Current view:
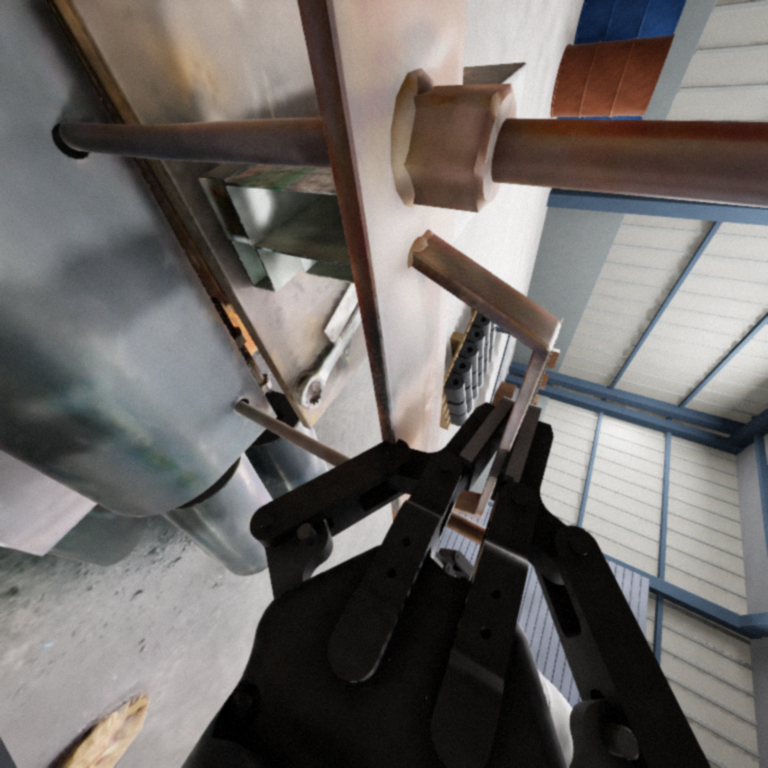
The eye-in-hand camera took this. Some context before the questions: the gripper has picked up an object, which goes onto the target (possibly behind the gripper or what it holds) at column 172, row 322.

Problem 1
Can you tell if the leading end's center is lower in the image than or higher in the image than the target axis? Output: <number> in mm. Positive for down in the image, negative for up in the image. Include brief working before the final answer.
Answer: Leading end at [179, 313], target at [172, 322]
Gap along the axis ≈ 3.0 mm
Pushed straight on, it lands at [177, 312]
Its miss has a component of 11.5 px up in the image
Scale that way ≈ 1.49 px/mm
Offset = 11.5 / 1.49 = 7.7 mm
Answer: -7.7

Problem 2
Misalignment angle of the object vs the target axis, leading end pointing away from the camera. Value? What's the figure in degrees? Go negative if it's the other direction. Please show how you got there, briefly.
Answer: If it were straight, the object would be seen about 33° from end-on
It's seen about 33° from end-on
Its tail end leans 33 - 33 = 0°
Answer: 0

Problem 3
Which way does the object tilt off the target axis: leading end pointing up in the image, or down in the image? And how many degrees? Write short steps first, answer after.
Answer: Leading end at [179, 313]
50 mm back along its center line: [230, 332]
If it were straight, that would be at [230, 331]
The difference has a component of 1.5 px down in the image
At about 1.65 px/mm, that's 1.5 / 1.65 = 0.9 mm
Its tail end leans asin(0.9 / 50) = 1° that way, so its leading end points up in the image
Answer: Up, 1°

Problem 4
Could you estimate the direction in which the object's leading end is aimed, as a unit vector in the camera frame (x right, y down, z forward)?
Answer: [-0.86, -0.32, 0.39]

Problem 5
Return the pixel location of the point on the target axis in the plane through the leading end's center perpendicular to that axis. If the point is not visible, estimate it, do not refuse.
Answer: [175, 323]
